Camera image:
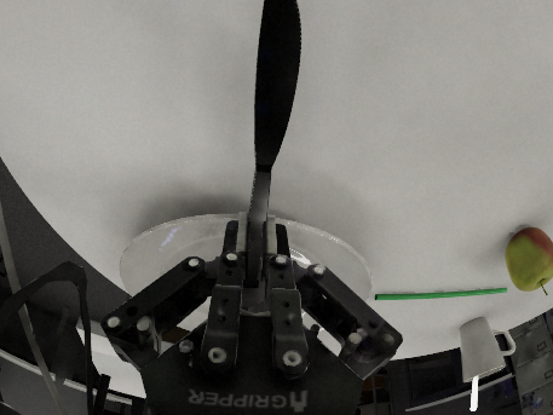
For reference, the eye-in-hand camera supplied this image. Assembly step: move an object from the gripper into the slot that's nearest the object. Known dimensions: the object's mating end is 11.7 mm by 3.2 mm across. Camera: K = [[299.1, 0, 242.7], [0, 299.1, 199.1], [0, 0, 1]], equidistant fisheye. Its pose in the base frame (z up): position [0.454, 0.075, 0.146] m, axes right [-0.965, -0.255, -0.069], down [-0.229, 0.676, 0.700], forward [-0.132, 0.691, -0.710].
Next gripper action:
It's lined up and straight, so push it straight in.
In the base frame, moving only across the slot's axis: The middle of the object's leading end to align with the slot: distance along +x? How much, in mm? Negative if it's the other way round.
0.0
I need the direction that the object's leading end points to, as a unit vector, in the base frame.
[-0.21, 0.98, 0.01]
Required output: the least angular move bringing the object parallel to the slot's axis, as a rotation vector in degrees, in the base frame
[0, 0, -1]
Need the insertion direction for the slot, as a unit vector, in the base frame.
[-0.19, 0.98, 0.00]
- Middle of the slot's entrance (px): [248, 283]
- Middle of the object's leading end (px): [248, 282]
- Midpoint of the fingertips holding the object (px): [255, 225]
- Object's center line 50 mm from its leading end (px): [253, 244]
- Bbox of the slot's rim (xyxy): [237, 278, 258, 288]
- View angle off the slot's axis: 29.4°
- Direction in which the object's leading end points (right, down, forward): [-0.05, 0.71, 0.70]
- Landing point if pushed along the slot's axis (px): [248, 284]
